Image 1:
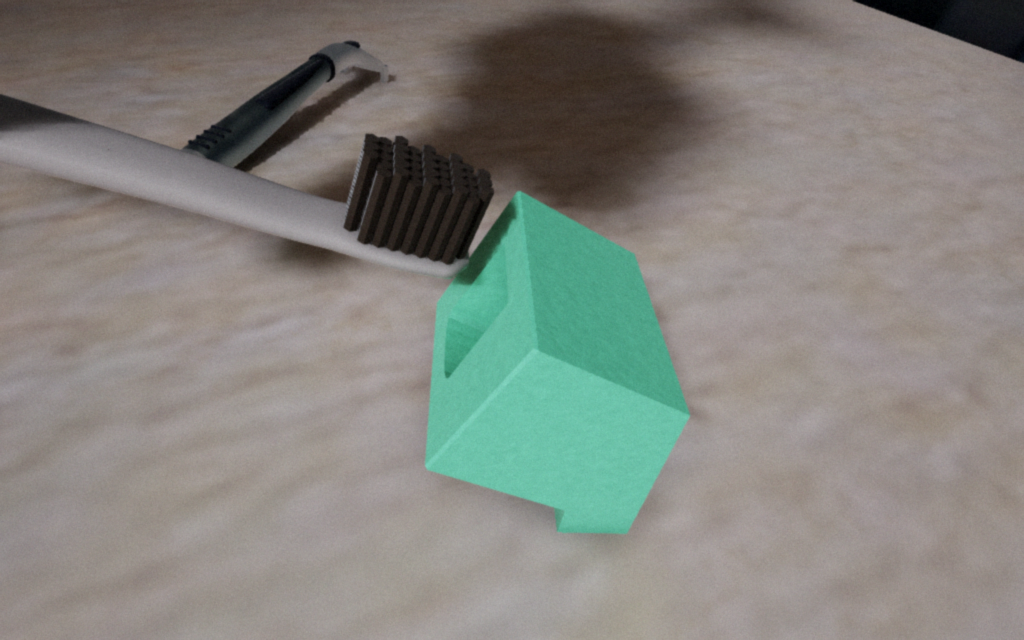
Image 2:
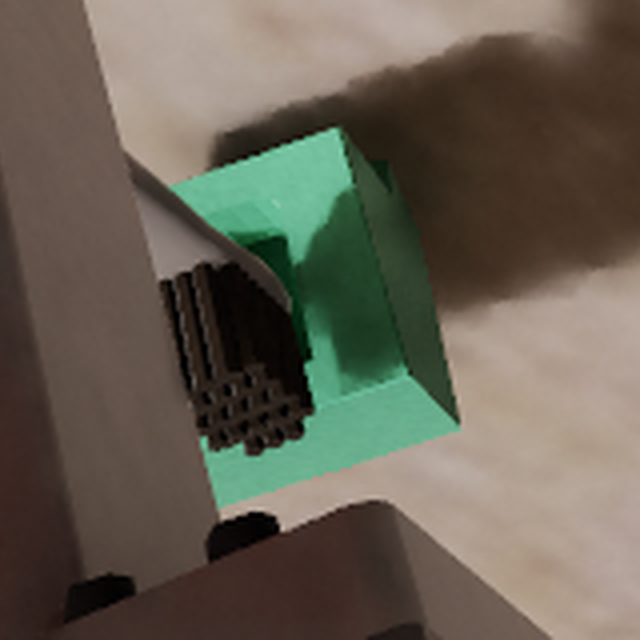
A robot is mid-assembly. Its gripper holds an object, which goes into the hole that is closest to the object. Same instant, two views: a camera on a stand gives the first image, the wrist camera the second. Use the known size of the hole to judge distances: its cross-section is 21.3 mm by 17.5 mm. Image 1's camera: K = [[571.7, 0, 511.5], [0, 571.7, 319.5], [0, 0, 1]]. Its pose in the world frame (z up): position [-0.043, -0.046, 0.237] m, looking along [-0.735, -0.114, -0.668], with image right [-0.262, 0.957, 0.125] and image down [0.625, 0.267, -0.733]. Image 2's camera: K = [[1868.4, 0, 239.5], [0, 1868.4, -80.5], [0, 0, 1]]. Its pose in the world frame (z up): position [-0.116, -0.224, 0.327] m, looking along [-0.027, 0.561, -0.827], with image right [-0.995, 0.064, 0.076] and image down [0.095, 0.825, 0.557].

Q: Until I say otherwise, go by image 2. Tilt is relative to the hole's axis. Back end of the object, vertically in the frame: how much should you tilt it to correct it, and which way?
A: 8°, down
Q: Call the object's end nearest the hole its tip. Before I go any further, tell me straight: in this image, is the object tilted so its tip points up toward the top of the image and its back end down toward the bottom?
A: No
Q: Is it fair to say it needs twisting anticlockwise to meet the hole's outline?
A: No
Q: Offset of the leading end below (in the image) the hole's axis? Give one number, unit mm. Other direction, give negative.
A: 12
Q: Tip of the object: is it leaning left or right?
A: Right.
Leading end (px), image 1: (480, 227)
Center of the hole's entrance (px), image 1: (473, 311)
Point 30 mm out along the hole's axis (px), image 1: (305, 238)
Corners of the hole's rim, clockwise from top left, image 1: (504, 240), (508, 305), (443, 384), (446, 316)
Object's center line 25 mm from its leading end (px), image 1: (322, 183)
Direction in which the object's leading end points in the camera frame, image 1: [0.91, 0.20, 0.37]
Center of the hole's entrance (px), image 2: (227, 296)
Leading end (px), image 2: (268, 383)
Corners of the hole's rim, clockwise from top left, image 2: (141, 236), (275, 190), (319, 359), (178, 405)
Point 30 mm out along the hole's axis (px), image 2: (139, 218)
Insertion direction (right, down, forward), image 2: [0.30, 0.44, 0.85]
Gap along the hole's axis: 7 mm
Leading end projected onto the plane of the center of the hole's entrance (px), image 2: (285, 396)
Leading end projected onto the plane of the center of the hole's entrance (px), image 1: (514, 244)
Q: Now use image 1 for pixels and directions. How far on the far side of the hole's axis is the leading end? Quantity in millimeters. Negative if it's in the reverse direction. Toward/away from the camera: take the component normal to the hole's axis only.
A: -4
